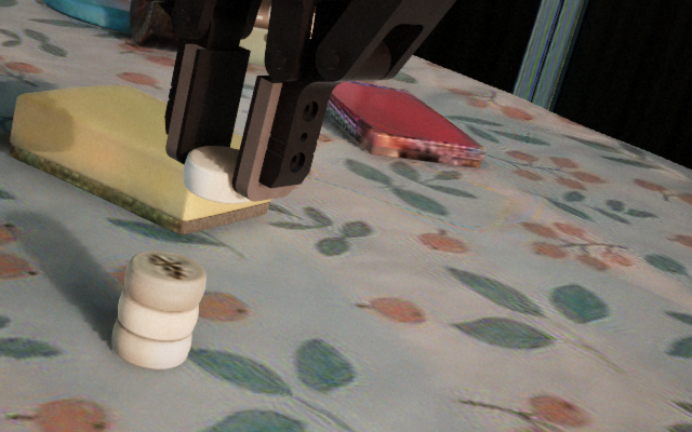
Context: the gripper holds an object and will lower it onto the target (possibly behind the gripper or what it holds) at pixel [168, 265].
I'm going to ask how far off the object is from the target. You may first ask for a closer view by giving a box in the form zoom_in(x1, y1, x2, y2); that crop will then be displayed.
zoom_in(90, 110, 310, 330)
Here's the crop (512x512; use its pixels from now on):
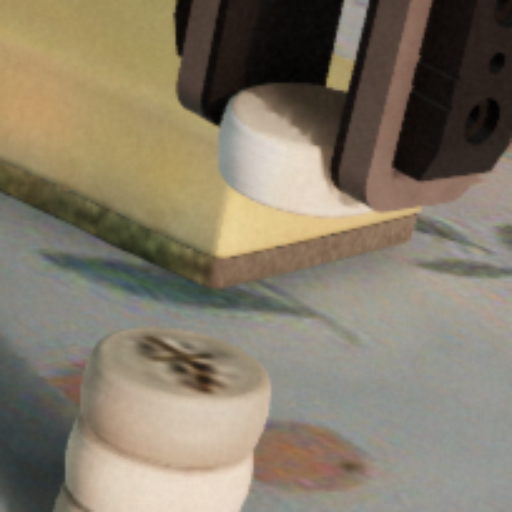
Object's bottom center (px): (305, 183)
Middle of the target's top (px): (183, 361)
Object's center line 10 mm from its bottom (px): (316, 114)
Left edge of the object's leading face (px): (216, 168)
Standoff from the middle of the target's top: 24.3 mm
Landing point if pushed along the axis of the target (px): (268, 345)
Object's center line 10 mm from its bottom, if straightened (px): (321, 114)
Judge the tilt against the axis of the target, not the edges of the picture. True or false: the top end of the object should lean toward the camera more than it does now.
False
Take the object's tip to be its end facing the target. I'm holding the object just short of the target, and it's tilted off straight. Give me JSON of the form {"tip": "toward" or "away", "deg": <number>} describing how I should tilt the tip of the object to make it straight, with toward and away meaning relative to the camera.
{"tip": "toward", "deg": 4}
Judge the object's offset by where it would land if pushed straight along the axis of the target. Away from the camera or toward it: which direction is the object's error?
Away from the camera.
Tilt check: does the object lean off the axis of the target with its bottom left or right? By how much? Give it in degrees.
Right, 3°
